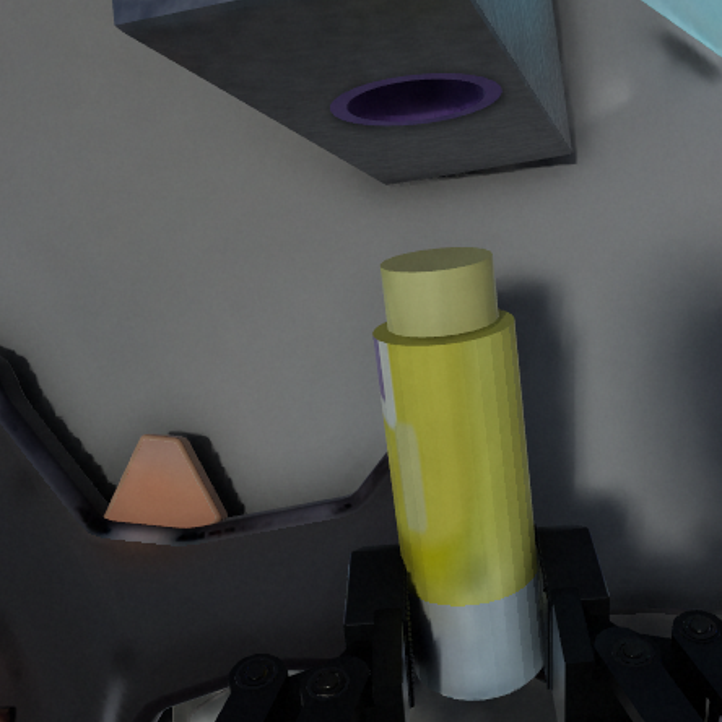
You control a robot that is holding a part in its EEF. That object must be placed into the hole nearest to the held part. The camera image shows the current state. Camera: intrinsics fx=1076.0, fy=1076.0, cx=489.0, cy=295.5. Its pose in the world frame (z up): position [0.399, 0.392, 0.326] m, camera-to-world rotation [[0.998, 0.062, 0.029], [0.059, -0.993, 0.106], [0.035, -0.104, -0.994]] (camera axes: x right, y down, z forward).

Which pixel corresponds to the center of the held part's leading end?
(436, 258)
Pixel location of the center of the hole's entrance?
(416, 101)
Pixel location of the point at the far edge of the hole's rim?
(418, 120)
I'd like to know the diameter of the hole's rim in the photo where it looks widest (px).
139 px
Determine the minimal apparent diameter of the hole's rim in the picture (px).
40 px
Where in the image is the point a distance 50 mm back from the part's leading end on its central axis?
(471, 575)
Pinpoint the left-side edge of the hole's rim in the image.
(346, 109)
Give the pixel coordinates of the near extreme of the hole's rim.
(413, 80)
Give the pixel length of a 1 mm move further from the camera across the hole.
1.8
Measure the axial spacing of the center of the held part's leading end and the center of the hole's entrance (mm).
26.5 mm
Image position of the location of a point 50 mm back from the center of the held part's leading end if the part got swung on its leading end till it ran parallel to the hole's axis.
(478, 613)
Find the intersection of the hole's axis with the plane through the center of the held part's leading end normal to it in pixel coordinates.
(436, 268)
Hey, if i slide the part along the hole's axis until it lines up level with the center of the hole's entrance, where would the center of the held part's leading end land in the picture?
(414, 80)
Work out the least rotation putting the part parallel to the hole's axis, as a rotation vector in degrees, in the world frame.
[-19, -3, 0]
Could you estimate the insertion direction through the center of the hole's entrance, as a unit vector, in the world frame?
[-0.18, 0.98, 0.00]
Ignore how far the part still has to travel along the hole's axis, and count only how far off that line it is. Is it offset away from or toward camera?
Toward
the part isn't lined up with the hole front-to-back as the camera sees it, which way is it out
forward, toward the camera
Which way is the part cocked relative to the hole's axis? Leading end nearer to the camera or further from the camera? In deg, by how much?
nearer, 19°
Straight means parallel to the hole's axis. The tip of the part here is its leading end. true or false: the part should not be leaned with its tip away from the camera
false
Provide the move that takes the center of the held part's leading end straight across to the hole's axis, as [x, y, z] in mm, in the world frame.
[-0.1, 0.0, -10.8]
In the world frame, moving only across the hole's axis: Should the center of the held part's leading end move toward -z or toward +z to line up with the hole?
-z
